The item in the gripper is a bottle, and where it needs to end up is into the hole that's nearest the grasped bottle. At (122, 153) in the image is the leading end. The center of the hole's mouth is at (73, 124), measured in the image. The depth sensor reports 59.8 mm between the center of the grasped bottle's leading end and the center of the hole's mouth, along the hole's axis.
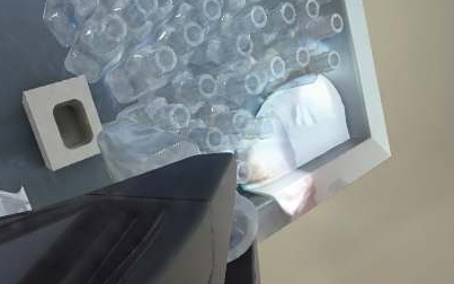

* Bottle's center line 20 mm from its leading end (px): (135, 162)
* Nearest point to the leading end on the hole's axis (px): (97, 114)
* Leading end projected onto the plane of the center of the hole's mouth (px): (92, 150)
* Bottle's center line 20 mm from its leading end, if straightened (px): (139, 154)

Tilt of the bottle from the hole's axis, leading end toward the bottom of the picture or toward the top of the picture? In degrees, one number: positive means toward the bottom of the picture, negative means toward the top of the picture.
-11

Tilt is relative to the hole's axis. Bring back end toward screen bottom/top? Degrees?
Toward screen top, 11°

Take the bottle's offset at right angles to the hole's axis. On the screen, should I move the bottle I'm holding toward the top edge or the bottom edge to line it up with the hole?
top

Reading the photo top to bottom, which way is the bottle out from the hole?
Toward the bottom

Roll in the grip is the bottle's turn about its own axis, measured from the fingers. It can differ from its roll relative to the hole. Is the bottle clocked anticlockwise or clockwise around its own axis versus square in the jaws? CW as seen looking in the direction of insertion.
Clockwise

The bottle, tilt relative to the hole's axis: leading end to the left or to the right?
Right

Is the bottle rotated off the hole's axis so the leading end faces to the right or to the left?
Right

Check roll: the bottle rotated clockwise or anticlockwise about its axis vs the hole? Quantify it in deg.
5 degrees anticlockwise

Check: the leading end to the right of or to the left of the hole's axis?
Right

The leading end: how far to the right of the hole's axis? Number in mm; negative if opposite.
+14.8
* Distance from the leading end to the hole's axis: 25.2 mm
